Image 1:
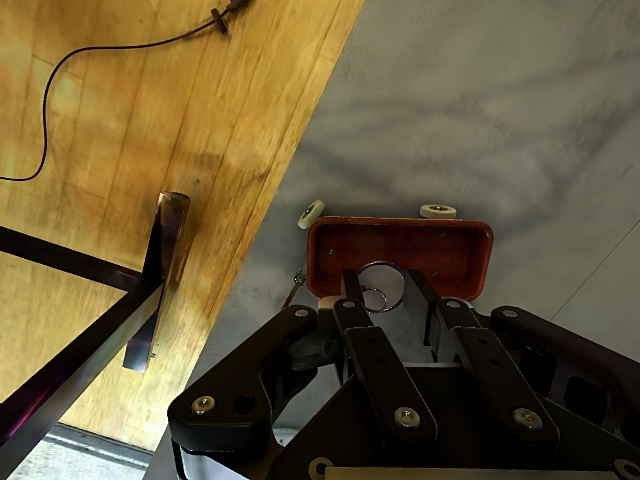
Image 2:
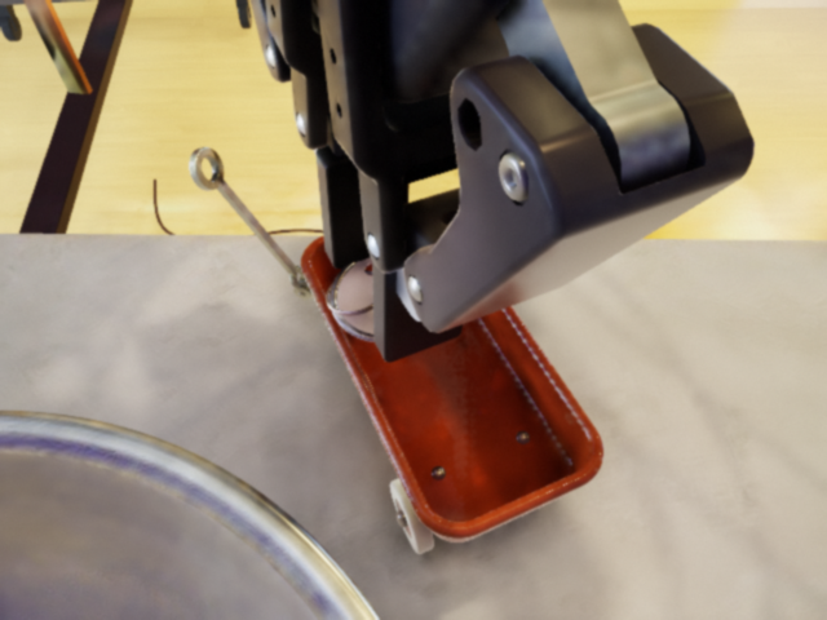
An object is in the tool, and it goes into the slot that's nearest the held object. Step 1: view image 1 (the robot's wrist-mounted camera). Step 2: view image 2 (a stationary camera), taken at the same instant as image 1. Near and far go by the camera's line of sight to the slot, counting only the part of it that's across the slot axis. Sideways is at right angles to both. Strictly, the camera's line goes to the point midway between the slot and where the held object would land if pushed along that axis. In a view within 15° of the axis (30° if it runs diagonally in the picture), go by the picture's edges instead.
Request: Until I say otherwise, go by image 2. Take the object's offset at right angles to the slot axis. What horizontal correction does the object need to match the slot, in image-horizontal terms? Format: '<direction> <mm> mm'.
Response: right 13.5 mm
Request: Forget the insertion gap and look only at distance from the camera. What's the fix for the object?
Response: Move it toward the camera.
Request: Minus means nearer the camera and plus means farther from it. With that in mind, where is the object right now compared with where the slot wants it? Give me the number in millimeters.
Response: +7.9 mm
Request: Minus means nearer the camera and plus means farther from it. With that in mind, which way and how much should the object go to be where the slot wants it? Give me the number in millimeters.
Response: -7.9 mm
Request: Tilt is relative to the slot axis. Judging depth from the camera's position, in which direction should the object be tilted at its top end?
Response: Away from the camera's position
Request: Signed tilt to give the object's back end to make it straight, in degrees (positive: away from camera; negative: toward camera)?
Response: +2°
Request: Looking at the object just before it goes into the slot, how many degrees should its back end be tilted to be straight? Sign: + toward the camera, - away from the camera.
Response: -2°
